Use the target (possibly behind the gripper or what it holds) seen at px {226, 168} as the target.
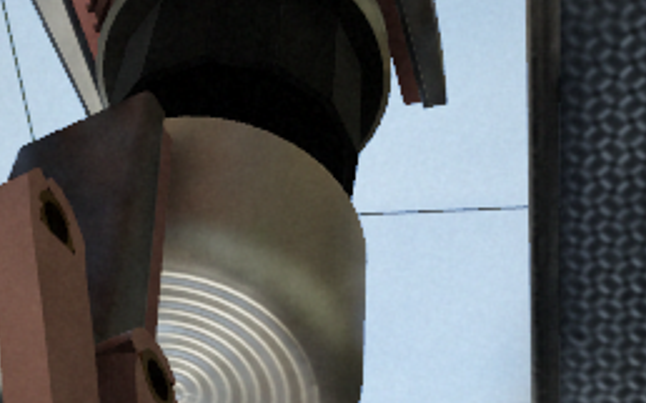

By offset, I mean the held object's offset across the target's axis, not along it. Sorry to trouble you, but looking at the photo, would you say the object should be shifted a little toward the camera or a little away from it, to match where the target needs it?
toward
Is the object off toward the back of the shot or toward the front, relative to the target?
Toward the back
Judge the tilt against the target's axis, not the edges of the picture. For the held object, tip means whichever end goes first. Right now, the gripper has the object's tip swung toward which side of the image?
Right
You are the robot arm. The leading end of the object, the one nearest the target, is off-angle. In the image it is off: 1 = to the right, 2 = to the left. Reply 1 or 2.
1
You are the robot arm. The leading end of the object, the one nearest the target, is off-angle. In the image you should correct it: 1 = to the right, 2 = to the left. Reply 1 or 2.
2
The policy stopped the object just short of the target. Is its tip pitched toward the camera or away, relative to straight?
Its tip is pitched toward the camera.
